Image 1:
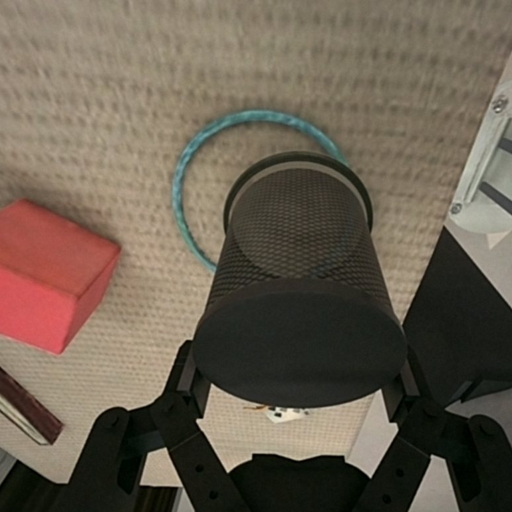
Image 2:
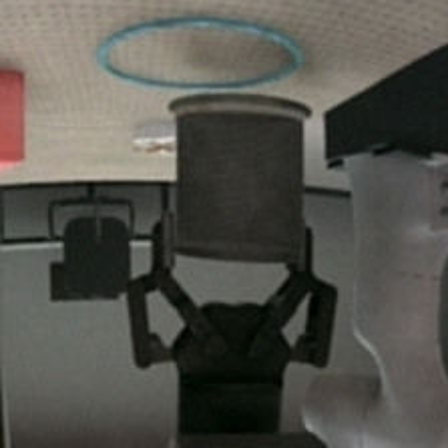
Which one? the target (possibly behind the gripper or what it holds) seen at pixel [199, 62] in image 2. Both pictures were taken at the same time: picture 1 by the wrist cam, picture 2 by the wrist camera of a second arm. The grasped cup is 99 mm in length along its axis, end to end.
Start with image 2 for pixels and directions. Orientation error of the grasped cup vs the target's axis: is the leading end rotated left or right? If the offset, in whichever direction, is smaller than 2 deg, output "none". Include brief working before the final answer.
Leading end at (240, 105)
50 mm back along its center line: (239, 180)
If it were straight, that would be at (241, 179)
The difference has a component of 1.9 px left
At about 1.59 px/mm, that's 1.9 / 1.59 = 1.2 mm
Its rear end leans asin(1.2 / 50) = 1° that way, so its leading end points right
=> none
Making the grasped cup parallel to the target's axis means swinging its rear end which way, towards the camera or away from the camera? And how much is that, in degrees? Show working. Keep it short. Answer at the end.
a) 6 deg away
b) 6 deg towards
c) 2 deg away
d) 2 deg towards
If it were straight, the grasped cup would be seen about 74° from end-on
It's seen about 80° from end-on
Its rear end leans 80 - 74 = 6° away from the camera, so its leading end points towards the camera
=> b
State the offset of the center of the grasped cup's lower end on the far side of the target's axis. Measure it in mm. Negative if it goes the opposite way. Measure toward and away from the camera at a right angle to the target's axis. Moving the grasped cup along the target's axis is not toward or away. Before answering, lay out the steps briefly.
Image 2: leading end at (240, 105), target at (199, 62)
Image 1: leading end at (297, 227), target at (264, 219)
Let g be the gap along the axis, d the offset away from image 2's camera, and s the offset to the right in image 2
s ≈ 24.6 mm
In image 2 it looks 27.8 mm out along the axis: 0.94 g + 0.35 d - 0.01 s = 27.8
In image 1 it looks 0.6 mm out along the axis: 0.42 g + 0.83 d - 0.36 s = 0.6
Solving: g = 31.5 mm, d = -4.6 mm
=> -4.6
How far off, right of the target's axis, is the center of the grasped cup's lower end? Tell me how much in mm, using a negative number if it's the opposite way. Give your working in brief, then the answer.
Leading end at (240, 105), target at (199, 62)
Gap along the axis ≈ 31.8 mm
Pushed straight in, it lands at (238, 60)
Its miss has a component of 38.7 px right
Scale that way ≈ 1.57 px/mm
Offset = 38.7 / 1.57 = 24.6 mm
=> 24.6
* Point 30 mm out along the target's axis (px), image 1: (260, 239)
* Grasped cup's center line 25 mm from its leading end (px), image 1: (297, 252)
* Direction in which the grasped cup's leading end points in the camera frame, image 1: [0.03, -0.76, 0.64]
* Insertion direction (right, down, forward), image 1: [0.03, -0.68, 0.73]
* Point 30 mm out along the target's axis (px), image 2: (201, 104)
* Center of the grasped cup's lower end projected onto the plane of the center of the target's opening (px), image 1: (297, 207)
